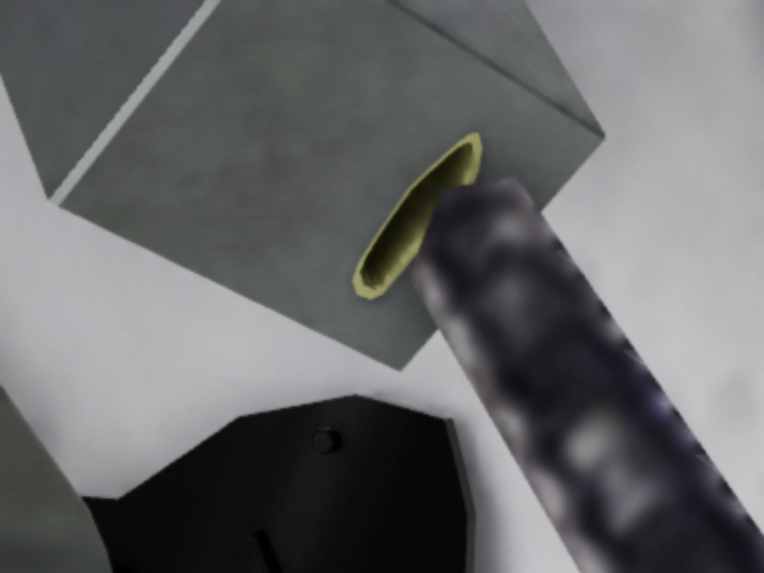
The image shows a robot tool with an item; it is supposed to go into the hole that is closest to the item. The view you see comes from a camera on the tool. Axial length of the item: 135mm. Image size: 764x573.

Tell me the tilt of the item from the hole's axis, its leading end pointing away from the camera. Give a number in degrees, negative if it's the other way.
-10

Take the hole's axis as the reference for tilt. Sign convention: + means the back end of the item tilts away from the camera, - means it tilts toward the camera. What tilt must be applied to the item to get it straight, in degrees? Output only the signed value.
-10

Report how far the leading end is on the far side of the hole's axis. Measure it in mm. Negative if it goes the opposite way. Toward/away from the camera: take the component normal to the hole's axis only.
-4

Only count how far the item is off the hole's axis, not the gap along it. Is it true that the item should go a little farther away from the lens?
Yes

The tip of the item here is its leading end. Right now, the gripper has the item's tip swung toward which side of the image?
Left
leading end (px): [438, 197]
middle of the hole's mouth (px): [418, 215]
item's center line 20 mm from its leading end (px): [568, 399]
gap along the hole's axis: 4 mm
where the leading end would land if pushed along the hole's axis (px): [421, 165]
